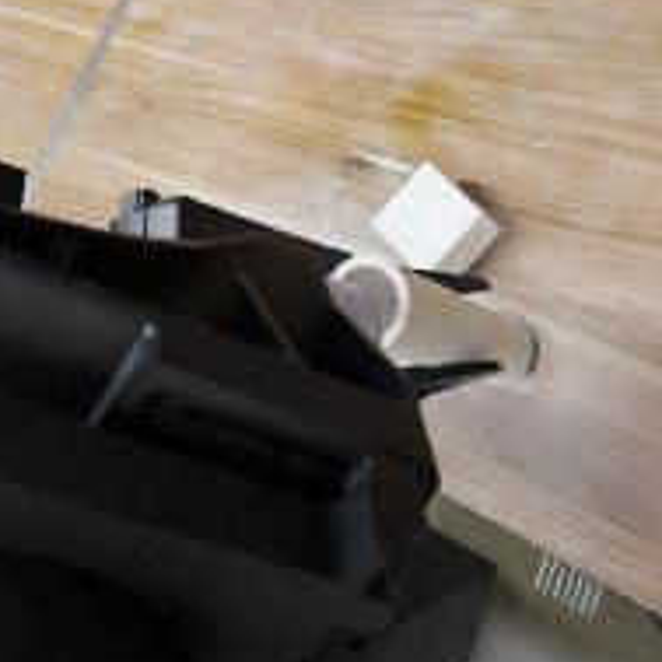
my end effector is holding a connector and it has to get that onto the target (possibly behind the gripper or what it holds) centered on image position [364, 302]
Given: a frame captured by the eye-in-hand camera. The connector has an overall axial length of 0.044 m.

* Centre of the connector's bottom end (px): (341, 348)
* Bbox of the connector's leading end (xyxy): [304, 283, 384, 417]
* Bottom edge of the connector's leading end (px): (327, 415)
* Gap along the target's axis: 10 mm
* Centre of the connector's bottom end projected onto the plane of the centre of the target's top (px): (357, 351)
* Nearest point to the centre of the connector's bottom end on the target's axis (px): (349, 297)
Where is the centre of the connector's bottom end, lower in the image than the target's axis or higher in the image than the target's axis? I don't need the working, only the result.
Lower
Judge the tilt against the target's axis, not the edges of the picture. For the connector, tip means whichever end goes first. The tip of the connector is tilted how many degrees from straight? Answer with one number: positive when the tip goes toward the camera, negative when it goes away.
+26°
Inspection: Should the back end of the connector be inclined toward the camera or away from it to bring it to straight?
The back end should be inclined 26° toward the camera.
